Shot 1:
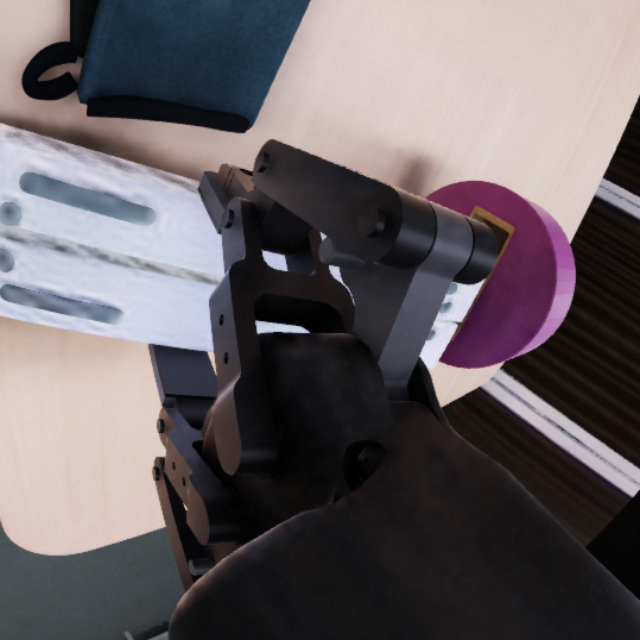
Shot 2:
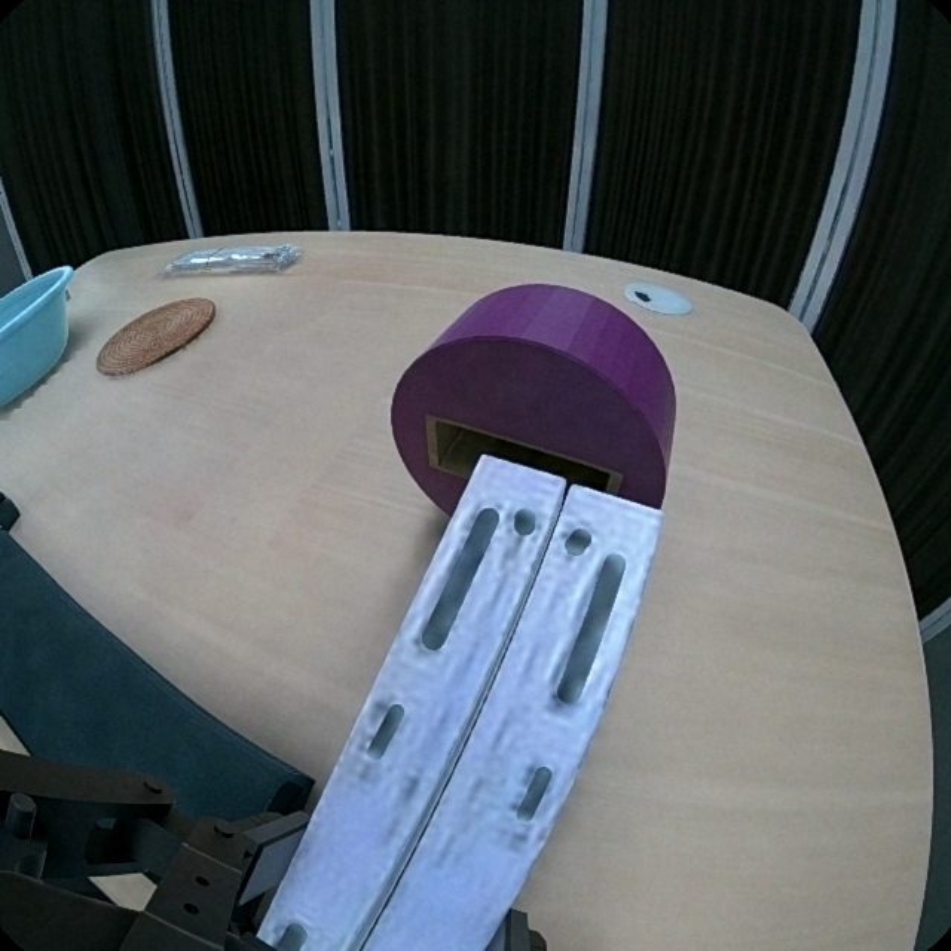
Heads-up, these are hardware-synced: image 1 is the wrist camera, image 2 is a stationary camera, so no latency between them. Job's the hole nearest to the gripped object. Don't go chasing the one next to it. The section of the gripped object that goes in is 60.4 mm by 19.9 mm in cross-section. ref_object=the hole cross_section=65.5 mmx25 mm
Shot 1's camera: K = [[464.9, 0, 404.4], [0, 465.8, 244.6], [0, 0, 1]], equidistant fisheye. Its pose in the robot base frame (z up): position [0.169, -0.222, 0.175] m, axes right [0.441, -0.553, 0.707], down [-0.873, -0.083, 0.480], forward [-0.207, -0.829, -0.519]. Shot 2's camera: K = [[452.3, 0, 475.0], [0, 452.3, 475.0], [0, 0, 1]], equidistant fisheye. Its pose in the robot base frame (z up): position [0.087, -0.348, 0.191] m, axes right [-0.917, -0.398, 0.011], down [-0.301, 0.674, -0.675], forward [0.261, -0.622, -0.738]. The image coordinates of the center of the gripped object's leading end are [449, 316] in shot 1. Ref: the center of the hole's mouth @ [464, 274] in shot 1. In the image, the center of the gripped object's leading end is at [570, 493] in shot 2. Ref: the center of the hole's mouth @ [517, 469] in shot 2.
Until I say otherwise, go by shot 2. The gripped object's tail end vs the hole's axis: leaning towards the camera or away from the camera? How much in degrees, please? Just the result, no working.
Away, 15.6°
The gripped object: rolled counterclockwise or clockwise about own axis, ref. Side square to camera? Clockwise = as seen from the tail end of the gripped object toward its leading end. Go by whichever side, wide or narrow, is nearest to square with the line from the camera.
Counterclockwise
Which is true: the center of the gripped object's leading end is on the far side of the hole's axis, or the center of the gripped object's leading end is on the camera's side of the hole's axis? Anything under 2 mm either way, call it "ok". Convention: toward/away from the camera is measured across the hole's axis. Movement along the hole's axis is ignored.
Camera's side
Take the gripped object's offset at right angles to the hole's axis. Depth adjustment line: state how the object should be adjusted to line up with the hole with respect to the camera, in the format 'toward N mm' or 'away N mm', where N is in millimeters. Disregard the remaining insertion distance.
away 12.1 mm
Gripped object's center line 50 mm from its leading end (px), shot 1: [379, 304]
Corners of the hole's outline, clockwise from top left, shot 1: [474, 212], [510, 233], [454, 334], [422, 311]
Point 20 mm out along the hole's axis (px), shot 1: [447, 272]
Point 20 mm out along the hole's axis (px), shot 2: [497, 509]
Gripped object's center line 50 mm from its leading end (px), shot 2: [515, 639]
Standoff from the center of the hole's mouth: 11.0 mm
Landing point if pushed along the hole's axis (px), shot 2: [579, 471]
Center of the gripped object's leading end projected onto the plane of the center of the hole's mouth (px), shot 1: [458, 315]
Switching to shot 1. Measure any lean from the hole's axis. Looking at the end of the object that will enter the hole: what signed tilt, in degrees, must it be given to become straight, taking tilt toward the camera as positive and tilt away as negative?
-13.2°
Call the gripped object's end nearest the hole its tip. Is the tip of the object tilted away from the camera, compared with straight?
No
